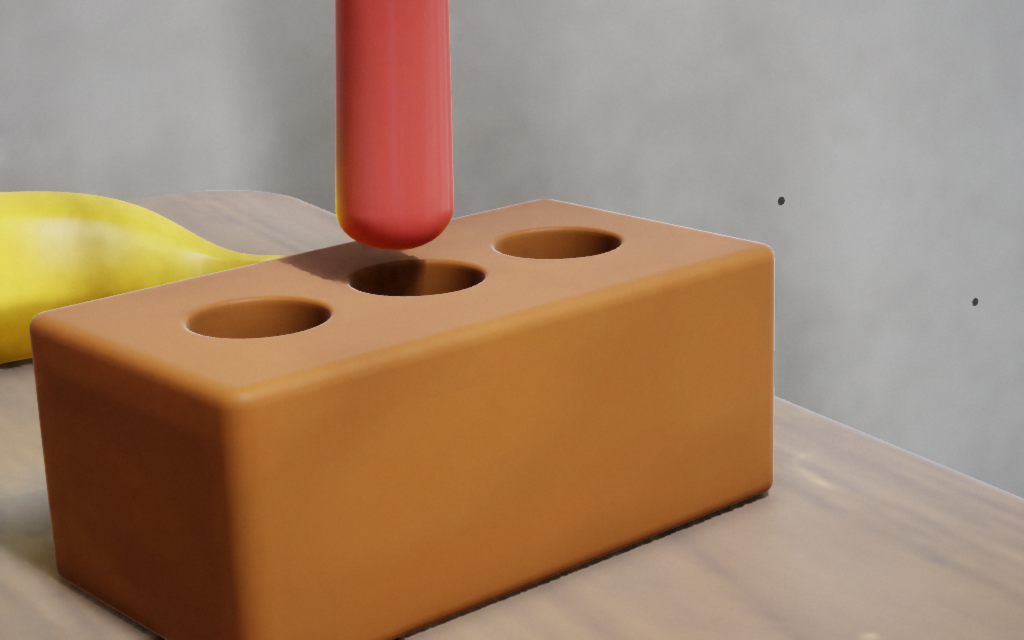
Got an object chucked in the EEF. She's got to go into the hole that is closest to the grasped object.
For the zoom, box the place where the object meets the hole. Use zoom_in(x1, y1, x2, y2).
zoom_in(140, 0, 580, 440)
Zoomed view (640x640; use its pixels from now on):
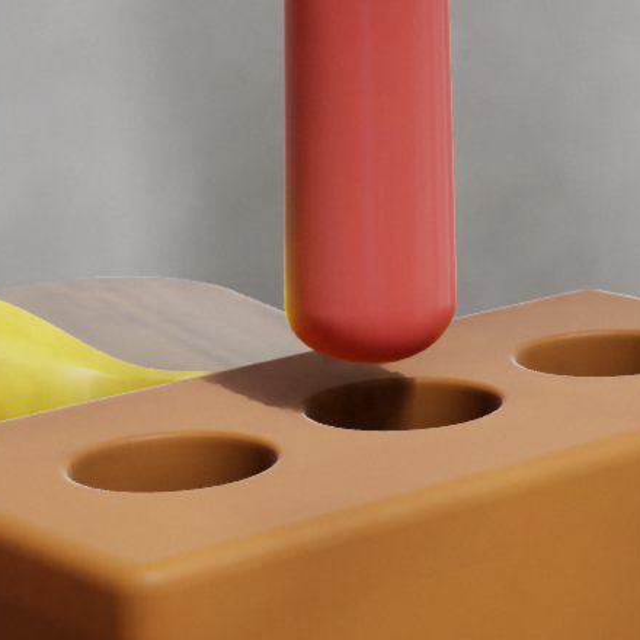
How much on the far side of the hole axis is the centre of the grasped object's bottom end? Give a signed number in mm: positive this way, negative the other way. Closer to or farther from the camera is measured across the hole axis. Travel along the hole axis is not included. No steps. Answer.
0.9
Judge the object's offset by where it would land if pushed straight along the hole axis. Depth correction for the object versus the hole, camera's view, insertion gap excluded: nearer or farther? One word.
nearer
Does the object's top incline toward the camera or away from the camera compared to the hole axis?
Away
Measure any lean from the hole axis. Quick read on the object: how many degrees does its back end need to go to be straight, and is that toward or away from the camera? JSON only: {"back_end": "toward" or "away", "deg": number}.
{"back_end": "toward", "deg": 6}
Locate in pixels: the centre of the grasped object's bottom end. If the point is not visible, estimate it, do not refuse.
[371, 362]
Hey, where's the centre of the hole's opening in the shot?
[402, 404]
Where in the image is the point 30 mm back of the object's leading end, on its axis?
[358, 61]
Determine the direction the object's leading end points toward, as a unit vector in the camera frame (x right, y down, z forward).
[0.03, 0.99, 0.16]
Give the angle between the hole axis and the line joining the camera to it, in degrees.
76°
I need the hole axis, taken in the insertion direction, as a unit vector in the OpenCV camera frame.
[0.03, 0.96, 0.27]
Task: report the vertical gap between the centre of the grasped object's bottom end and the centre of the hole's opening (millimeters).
4.3 mm
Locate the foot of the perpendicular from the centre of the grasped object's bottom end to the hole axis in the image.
[401, 362]
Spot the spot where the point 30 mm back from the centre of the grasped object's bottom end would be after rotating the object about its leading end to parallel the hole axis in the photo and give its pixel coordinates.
[357, 64]
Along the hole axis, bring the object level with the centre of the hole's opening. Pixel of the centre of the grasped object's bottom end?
[373, 403]
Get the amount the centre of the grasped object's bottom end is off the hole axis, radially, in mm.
3.1 mm
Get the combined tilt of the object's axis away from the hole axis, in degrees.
6°
